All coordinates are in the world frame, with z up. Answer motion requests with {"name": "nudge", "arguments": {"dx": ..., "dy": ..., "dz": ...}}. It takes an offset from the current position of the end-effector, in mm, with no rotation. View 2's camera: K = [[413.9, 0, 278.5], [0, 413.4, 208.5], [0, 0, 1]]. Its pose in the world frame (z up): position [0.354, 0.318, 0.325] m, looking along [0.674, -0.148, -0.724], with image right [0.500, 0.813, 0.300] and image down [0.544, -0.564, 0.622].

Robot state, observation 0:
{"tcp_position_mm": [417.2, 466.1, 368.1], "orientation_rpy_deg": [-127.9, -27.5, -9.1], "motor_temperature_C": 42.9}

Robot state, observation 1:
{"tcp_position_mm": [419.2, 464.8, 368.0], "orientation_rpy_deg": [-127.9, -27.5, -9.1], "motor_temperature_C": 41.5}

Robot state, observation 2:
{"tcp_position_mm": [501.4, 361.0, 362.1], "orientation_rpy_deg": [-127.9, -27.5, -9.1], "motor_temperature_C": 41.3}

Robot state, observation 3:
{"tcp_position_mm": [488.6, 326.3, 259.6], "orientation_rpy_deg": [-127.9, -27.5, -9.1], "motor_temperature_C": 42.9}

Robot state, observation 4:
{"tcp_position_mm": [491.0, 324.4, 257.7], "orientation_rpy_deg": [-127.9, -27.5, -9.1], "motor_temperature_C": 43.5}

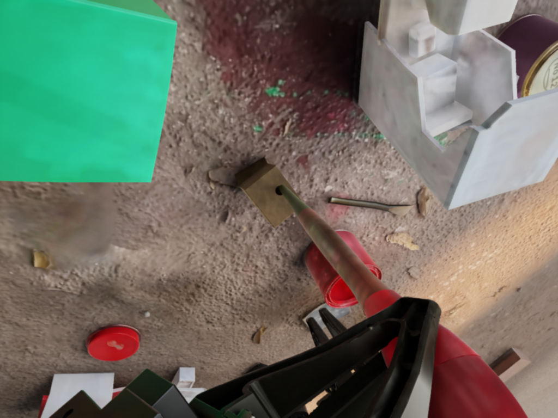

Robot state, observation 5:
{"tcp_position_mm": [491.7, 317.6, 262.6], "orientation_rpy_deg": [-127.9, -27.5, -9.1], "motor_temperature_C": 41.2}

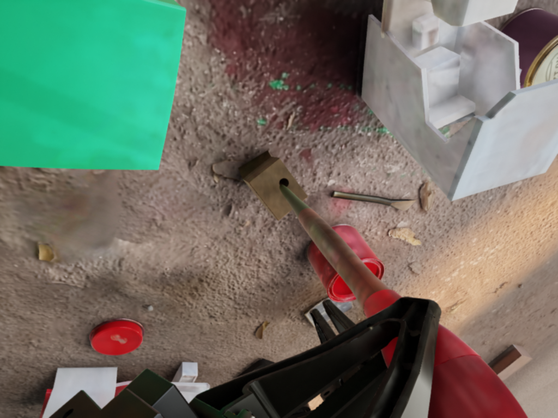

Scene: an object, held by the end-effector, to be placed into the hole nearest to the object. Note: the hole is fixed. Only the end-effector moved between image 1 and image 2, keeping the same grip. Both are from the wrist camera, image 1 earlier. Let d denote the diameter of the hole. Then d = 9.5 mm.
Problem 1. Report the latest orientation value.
[-127.9, -27.5, -9.1]
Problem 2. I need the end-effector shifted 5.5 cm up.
{"name": "nudge", "arguments": {"dx": 0.0, "dy": 0.0, "dz": 55.0}}
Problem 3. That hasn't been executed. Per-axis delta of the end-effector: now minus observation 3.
[3.1, -8.7, 3.0]
